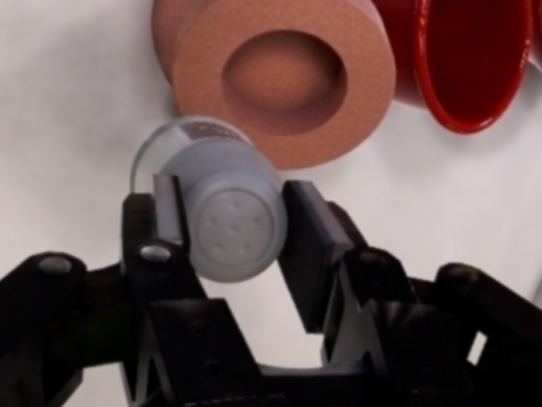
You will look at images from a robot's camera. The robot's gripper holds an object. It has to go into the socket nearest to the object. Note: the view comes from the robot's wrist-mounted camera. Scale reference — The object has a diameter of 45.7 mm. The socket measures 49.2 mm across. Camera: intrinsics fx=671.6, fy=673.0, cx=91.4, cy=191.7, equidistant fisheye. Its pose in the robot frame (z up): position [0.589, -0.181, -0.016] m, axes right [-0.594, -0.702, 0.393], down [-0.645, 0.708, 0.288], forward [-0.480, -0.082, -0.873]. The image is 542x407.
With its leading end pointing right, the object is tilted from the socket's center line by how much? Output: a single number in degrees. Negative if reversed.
-11
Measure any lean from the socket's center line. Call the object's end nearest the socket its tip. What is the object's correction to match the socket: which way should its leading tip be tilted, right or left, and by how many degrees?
Right, 11 degrees
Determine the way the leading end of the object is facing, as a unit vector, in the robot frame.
[-0.38, -0.22, -0.90]
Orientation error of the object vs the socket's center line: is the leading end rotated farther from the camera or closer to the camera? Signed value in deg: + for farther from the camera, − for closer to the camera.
34
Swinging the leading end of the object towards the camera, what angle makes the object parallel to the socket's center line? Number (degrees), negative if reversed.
34
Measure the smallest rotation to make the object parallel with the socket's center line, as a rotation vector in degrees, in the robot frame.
[-27, -17, 16]
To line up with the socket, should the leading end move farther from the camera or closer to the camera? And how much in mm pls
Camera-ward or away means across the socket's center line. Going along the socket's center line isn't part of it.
9 mm closer
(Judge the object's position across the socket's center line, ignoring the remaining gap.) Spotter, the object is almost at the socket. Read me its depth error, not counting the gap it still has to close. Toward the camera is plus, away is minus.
-9 mm
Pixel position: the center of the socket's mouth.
[284, 85]
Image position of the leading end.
[196, 182]
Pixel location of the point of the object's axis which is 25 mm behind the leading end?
[206, 195]
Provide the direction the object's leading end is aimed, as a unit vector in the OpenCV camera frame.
[0.03, -0.17, 0.99]
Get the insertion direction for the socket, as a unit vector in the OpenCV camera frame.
[0.18, -0.69, 0.70]
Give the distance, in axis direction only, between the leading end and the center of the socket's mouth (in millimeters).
46
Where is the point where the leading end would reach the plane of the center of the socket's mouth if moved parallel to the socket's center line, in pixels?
[203, 102]
